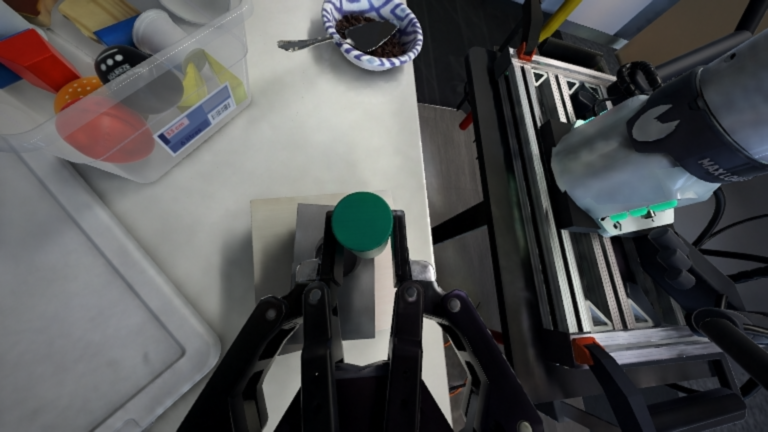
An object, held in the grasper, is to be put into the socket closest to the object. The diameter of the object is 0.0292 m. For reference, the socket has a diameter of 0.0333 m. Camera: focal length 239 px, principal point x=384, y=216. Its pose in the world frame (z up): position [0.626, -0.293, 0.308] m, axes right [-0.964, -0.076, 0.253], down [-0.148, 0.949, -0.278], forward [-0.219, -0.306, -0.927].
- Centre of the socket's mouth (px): x=338, y=253
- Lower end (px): x=367, y=237
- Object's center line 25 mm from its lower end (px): x=366, y=232
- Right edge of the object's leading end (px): x=388, y=238
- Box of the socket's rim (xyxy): [314, 230, 362, 277]
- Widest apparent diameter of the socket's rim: 48 px
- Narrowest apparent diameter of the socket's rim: 47 px
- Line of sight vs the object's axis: 8 deg
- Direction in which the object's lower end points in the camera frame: [-0.02, 0.23, 0.97]

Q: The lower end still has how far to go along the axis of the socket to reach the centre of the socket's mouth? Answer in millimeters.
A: Can't tell exactly when looking along the axis: probably 0 to 16 mm. A look from the side would settle it.
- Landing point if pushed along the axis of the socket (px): x=366, y=239
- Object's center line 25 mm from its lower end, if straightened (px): x=375, y=230

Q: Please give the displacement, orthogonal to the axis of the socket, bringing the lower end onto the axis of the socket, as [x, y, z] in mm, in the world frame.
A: [18.6, 12.6, 0.0]

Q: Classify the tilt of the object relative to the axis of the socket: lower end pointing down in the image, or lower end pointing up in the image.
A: Up

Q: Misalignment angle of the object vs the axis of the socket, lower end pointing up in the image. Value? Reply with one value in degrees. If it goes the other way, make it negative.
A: 4

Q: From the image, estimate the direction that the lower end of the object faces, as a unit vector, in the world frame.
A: [-0.23, -0.08, -0.97]

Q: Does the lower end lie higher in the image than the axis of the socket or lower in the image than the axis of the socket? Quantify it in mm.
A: 11 mm higher

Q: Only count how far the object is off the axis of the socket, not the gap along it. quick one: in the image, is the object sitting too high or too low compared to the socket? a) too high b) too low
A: a

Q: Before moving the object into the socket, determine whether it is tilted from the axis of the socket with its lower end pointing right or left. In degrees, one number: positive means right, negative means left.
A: 13

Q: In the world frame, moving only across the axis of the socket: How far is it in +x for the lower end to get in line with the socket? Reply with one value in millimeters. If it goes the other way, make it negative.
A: 19

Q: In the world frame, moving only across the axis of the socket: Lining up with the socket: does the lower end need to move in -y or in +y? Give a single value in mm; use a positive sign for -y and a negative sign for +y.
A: -13
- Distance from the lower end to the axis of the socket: 22 mm
